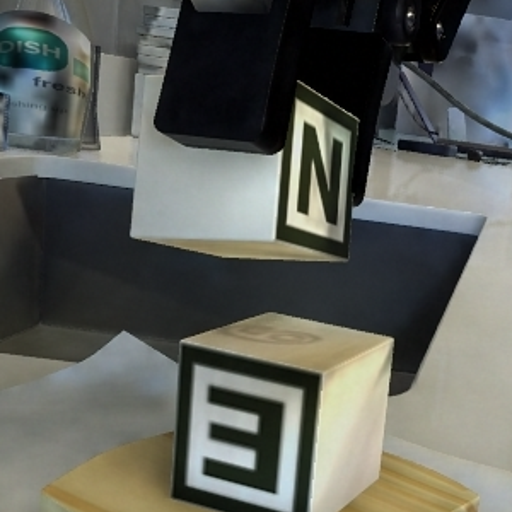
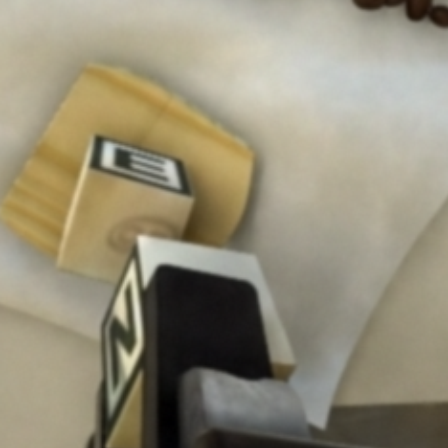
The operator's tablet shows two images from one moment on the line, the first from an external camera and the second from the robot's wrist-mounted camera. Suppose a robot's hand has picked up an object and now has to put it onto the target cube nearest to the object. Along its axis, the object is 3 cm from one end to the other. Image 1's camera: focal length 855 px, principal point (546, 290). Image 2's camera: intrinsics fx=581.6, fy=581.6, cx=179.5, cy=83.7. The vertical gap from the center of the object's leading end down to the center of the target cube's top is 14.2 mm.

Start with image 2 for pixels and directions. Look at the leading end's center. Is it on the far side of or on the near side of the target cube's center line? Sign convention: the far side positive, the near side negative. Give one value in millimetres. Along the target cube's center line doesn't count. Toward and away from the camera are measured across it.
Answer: 9
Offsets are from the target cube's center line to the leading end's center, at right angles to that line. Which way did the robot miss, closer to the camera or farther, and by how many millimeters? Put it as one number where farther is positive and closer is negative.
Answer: +9 mm
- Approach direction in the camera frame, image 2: [-0.09, -0.20, 0.98]
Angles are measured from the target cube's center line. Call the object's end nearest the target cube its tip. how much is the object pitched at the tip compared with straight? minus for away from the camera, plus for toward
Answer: +16°
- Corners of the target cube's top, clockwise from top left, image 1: (175, 338), (269, 310), (397, 337), (324, 371)
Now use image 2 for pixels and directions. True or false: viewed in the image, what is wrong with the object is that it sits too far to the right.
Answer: True
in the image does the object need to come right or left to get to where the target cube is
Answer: left
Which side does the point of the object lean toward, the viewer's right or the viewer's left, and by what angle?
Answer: The viewer's left, 2°
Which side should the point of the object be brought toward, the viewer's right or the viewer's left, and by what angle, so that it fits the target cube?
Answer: The viewer's right, 2°
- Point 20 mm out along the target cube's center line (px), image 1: (302, 234)
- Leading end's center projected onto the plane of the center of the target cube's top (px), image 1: (241, 320)
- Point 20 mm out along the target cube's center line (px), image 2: (125, 275)
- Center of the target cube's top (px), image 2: (125, 234)
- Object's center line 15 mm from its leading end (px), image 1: (252, 175)
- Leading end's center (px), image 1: (246, 250)
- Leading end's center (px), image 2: (177, 290)
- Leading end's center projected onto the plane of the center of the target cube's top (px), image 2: (172, 261)
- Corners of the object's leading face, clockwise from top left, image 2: (137, 233), (256, 254), (211, 340), (100, 325)
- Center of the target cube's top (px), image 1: (293, 338)
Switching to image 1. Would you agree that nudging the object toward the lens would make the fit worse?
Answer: No
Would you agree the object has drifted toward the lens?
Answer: No
